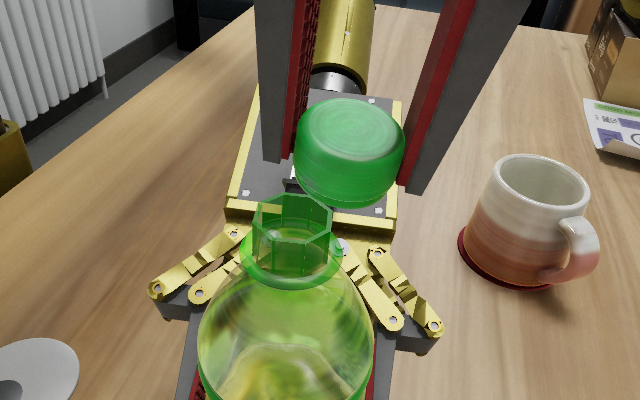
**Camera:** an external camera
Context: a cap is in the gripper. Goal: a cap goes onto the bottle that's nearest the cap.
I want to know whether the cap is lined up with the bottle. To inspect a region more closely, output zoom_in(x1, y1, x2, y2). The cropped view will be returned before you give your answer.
zoom_in(190, 50, 460, 320)
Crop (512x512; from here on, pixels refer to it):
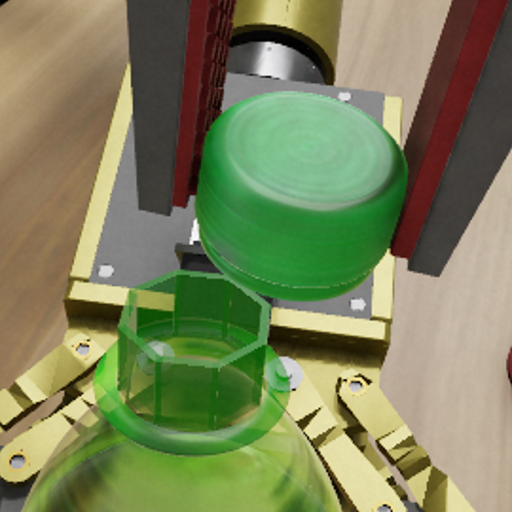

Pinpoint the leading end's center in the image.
(289,234)

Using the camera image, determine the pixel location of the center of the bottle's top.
(196,315)

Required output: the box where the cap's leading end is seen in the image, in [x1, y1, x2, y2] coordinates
[197, 173, 379, 303]

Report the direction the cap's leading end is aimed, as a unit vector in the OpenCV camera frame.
[-0.14, 0.68, 0.72]

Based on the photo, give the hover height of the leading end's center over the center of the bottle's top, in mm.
13.0 mm

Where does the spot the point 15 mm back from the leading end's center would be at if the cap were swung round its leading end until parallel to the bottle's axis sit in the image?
(299,147)

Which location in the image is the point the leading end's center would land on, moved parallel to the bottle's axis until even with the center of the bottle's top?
(280,301)

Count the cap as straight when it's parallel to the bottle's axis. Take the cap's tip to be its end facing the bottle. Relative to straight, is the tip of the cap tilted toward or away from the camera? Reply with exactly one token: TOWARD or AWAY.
AWAY

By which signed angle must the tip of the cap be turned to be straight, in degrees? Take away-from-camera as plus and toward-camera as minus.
-9°

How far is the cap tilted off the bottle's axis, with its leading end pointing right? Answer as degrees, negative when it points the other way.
-4

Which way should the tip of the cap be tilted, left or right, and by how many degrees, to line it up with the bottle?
Right, 4 degrees

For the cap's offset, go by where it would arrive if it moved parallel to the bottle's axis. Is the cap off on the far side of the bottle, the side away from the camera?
Yes

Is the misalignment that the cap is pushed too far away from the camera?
Yes

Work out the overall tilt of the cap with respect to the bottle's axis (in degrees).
10°
